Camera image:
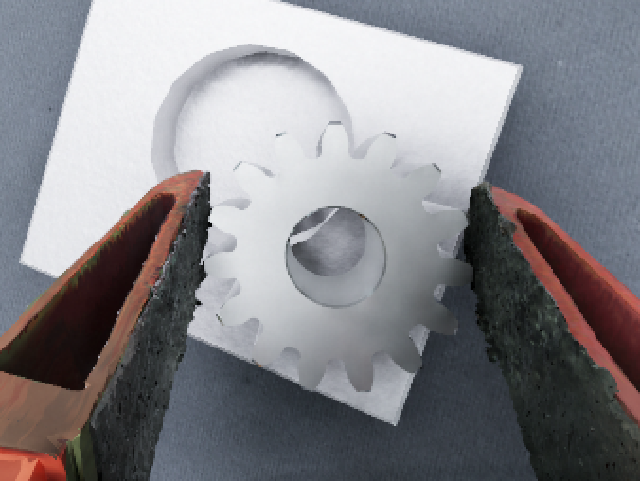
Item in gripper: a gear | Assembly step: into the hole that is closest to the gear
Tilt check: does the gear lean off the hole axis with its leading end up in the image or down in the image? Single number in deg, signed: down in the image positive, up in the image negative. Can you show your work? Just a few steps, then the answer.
Leading end at (327, 237)
20 mm back along its center line: (333, 252)
If it were straight, that would be at (315, 260)
The difference has a component of 8.8 px up in the image
At about 6.02 px/mm, that's 8.8 / 6.02 = 1.5 mm
Its rear end leans asin(1.5 / 20) = 4° that way, so its leading end points down in the image
Answer: 4
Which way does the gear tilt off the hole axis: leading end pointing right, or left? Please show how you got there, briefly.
Leading end at (327, 237)
20 mm back along its center line: (333, 252)
If it were straight, that would be at (315, 260)
The difference has a component of 17.8 px right
At about 6.1 px/mm, that's 17.8 / 6.1 = 2.9 mm
Its rear end leans asin(2.9 / 20) = 8° that way, so its leading end points left
Answer: left
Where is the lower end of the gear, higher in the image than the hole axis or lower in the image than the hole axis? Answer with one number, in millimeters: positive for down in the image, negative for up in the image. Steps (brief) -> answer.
Leading end at (327, 237), hole at (248, 149)
Gap along the axis ≈ 5.8 mm
Pushed straight in, it lands at (330, 232)
Its miss has a component of 80.9 px down in the image
Scale that way ≈ 4.72 px/mm
Offset = 80.9 / 4.72 = 17.1 mm
Answer: 17.1
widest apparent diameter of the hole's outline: 209 px
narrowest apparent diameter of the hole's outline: 202 px
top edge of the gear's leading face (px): (327, 130)
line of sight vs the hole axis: 13 degrees
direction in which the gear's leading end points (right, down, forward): [0.12, 0.06, 0.99]
